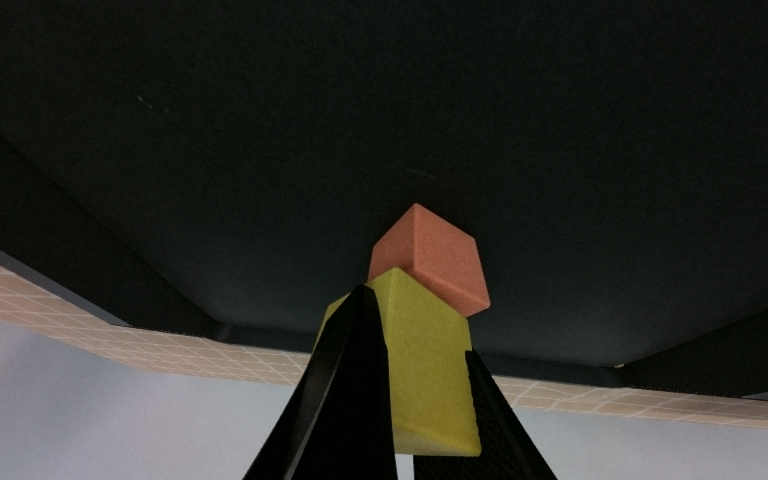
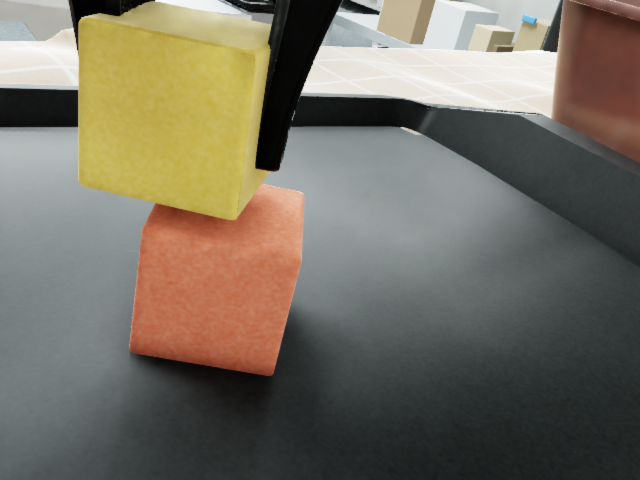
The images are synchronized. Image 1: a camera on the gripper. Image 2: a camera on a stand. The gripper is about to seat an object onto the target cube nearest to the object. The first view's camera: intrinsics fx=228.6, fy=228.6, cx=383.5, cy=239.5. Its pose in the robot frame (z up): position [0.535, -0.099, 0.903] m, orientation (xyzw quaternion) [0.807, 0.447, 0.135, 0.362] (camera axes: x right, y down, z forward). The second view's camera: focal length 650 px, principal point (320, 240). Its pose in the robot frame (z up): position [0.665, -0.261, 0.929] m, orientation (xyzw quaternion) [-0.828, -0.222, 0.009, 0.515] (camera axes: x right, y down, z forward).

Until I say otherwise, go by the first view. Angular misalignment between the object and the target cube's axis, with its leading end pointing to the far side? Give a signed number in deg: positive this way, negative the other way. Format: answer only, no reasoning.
+3.1
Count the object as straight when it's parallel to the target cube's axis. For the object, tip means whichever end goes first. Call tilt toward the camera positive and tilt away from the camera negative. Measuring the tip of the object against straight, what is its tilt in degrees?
-3.1°
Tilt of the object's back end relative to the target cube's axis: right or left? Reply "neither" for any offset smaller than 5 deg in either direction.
neither
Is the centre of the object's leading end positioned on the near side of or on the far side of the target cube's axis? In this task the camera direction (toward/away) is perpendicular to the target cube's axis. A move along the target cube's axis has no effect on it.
near side
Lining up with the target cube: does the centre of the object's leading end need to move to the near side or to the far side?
far side
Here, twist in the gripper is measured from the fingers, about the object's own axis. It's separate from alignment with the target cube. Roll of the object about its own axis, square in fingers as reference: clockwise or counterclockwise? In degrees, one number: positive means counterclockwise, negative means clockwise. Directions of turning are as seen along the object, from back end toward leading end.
-9.0
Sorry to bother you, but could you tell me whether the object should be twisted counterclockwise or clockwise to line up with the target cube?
Counterclockwise
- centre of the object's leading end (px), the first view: (395, 310)
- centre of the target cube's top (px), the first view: (422, 308)
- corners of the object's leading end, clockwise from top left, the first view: (327, 304), (396, 262), (468, 317), (395, 342)
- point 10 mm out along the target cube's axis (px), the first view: (423, 335)
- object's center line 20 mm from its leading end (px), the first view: (389, 374)
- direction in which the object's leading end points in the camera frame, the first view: [0.13, -0.66, 0.74]
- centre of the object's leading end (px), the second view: (184, 177)
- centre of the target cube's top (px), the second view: (232, 206)
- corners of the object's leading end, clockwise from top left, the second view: (75, 187), (144, 140), (274, 169), (235, 224)
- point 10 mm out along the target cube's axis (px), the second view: (238, 167)
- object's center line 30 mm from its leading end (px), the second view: (195, 44)
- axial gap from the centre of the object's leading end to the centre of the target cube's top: 5.1 mm
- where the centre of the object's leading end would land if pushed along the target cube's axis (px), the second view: (182, 197)
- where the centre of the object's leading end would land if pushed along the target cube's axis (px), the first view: (396, 297)
